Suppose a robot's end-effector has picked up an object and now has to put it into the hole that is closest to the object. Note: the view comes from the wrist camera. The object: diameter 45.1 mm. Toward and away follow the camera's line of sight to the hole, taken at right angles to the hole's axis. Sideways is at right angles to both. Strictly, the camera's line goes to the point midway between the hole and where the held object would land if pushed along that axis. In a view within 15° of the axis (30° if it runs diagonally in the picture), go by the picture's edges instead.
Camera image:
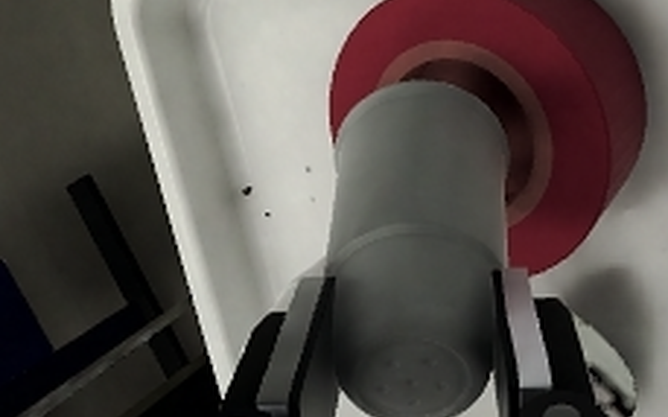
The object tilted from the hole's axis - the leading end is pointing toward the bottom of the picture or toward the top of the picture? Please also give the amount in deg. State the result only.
Up, 25°

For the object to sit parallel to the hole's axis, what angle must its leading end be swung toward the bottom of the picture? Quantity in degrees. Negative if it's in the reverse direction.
25

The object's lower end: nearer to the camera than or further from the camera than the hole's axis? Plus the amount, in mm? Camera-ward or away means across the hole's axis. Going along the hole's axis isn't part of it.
Further, 1 mm

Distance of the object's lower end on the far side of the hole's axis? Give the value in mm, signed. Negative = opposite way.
1

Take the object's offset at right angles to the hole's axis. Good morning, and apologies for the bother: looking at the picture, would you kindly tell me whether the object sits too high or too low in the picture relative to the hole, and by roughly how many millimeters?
Too high, by 2 mm

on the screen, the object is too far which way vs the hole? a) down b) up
b

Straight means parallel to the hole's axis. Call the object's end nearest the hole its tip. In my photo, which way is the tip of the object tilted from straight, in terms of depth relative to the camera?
Away from the camera

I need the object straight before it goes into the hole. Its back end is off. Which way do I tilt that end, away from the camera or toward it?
Away from the camera.

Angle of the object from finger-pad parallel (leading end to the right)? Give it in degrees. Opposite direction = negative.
0

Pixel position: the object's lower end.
(421, 156)

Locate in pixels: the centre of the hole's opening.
(456, 139)

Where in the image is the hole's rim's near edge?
(516, 97)

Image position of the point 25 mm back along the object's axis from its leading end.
(419, 214)

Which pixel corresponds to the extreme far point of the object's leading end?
(364, 207)

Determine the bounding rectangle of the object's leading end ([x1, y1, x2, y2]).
[335, 78, 508, 225]

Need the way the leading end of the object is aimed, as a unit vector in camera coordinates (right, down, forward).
[-0.01, -0.45, 0.89]

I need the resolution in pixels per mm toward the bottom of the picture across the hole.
3.6

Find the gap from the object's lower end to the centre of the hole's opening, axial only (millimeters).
16 mm

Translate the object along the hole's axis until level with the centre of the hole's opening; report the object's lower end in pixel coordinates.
(449, 136)
